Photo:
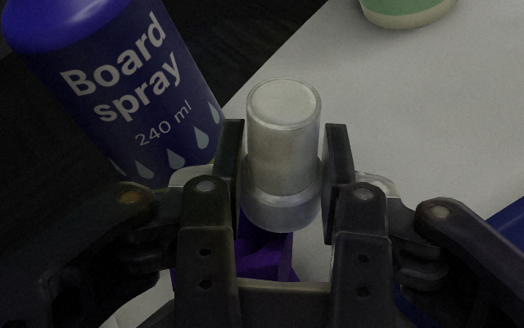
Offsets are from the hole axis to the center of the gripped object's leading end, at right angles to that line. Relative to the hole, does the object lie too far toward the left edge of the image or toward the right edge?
It lies too far toward the right edge.
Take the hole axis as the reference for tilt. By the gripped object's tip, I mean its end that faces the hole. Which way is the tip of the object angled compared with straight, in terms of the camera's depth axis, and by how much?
Away from the camera, 11°
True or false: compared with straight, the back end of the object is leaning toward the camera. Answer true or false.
true
